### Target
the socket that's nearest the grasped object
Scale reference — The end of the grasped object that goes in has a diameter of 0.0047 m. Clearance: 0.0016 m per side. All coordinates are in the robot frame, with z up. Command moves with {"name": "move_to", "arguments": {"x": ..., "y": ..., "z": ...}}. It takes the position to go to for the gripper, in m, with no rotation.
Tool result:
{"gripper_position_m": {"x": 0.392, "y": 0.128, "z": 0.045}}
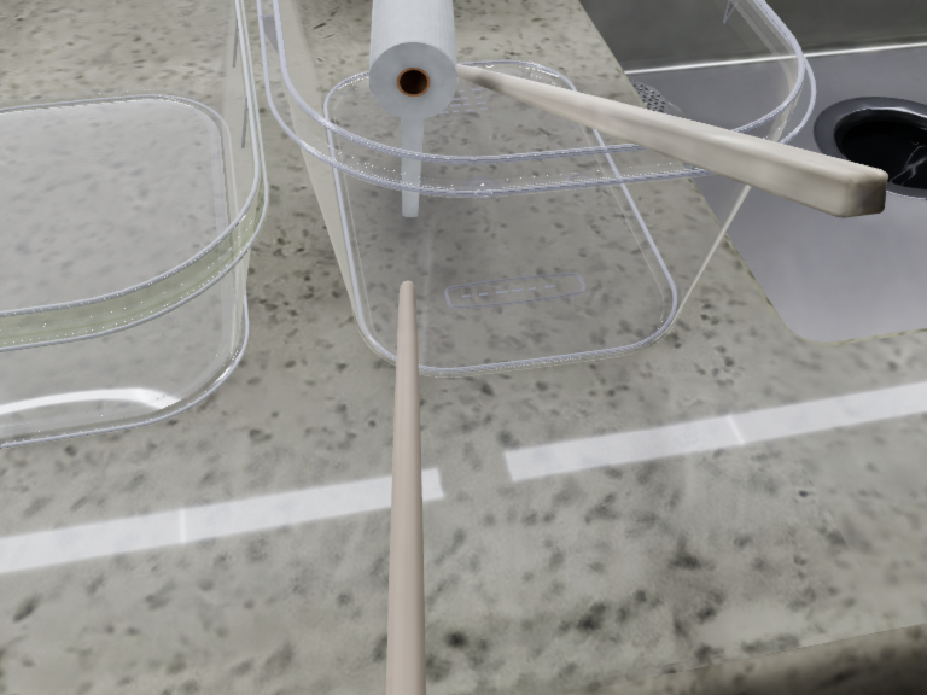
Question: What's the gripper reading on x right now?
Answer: 0.392
